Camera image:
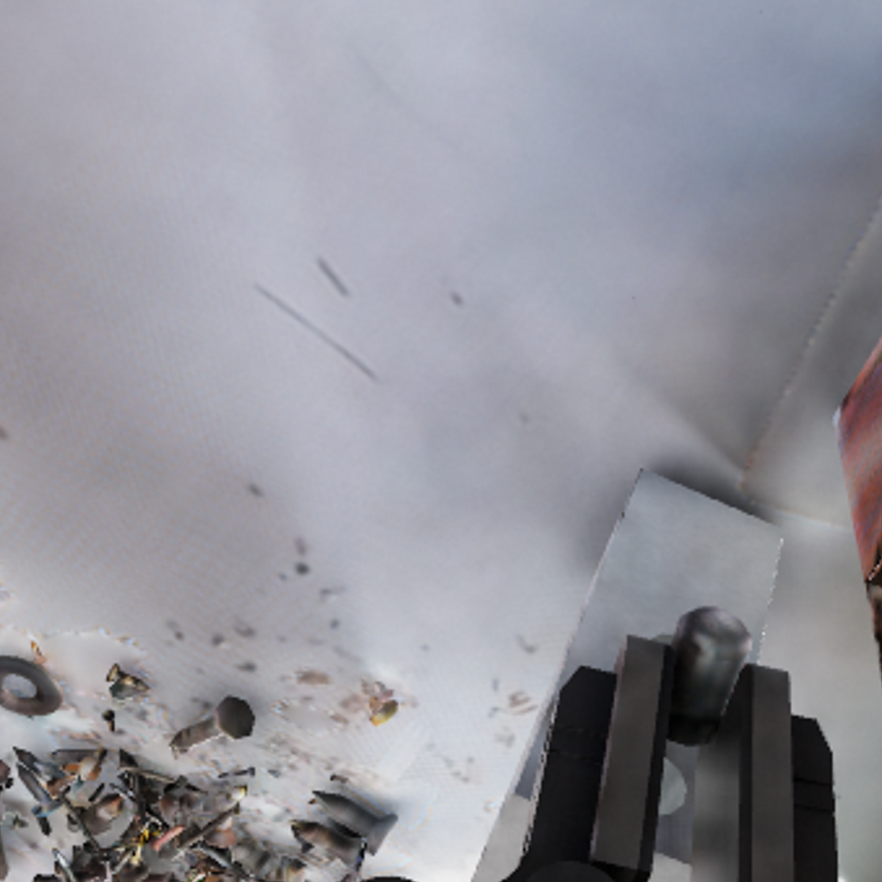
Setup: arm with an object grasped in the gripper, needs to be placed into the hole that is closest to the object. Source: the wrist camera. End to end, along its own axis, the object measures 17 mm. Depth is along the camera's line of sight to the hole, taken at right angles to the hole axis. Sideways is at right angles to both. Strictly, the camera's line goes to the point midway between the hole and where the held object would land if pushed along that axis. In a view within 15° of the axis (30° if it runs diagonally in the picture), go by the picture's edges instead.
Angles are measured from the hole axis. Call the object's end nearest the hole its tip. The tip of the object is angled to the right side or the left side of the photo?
It is angled to the right side.

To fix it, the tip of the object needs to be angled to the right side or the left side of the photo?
It needs to be angled to the left side.

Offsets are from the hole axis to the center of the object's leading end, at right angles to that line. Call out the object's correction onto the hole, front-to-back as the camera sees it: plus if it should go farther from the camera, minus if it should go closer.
+2.8 mm
